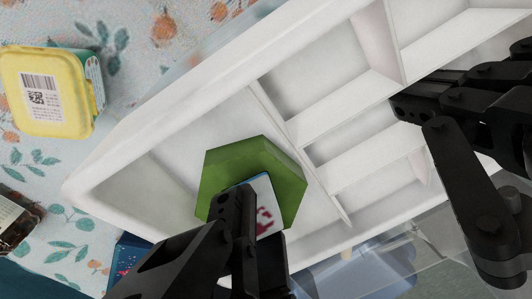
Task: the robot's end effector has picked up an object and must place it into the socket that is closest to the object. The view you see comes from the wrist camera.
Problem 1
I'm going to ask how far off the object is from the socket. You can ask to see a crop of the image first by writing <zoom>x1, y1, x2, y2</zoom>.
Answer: <zoom>190, 140, 320, 270</zoom>
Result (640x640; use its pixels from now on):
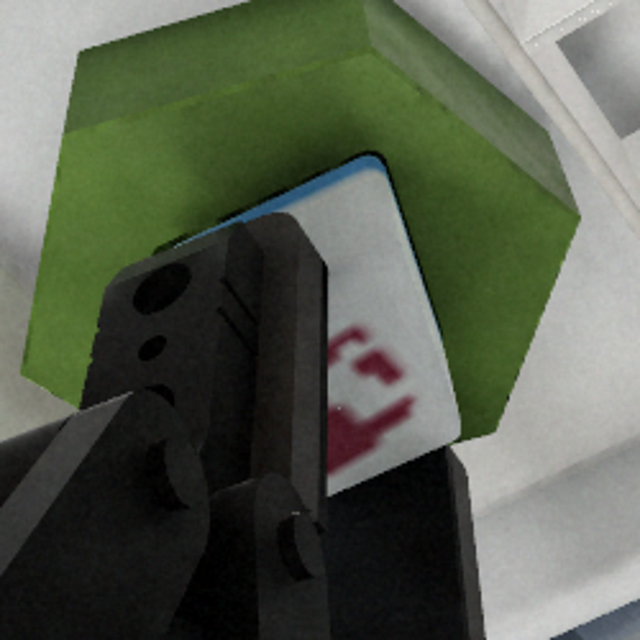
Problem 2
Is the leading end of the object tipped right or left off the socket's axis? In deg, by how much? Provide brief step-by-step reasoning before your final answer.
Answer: Leading end at (299, 294)
10 mm back along its center line: (304, 348)
If it were straight, that would be at (303, 349)
The difference has a component of 1.3 px right
At about 8.54 px/mm, that's 1.3 / 8.54 = 0.2 mm
Its tail end leans asin(0.2 / 10) = 1° that way, so its leading end points left
Answer: Left, 1°
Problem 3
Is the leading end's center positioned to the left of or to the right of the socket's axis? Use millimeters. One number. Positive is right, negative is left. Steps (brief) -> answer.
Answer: Leading end at (299, 294), socket at (298, 300)
Gap along the axis ≈ 1.4 mm
Pushed straight in, it lands at (298, 287)
Its miss has a component of 1.8 px right
Scale that way ≈ 8.01 px/mm
Offset = 1.8 / 8.01 = 0.2 mm
Answer: 0.2
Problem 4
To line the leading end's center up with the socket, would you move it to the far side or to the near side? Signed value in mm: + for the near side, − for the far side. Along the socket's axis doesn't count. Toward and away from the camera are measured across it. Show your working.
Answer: Leading end at (299, 294), socket at (298, 300)
Gap along the axis ≈ 1.4 mm
Pushed straight in, it lands at (298, 287)
Its miss has a component of 12.7 px to the near side
Scale that way ≈ 6.26 px/mm
Offset = 12.7 / 6.26 = 2.0 mm
Answer: -2.0
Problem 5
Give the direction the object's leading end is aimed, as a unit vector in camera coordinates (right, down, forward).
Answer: [-0.11, -0.48, 0.87]
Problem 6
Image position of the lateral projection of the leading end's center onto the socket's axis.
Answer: (298, 307)
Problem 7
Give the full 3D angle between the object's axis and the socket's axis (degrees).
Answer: 1°
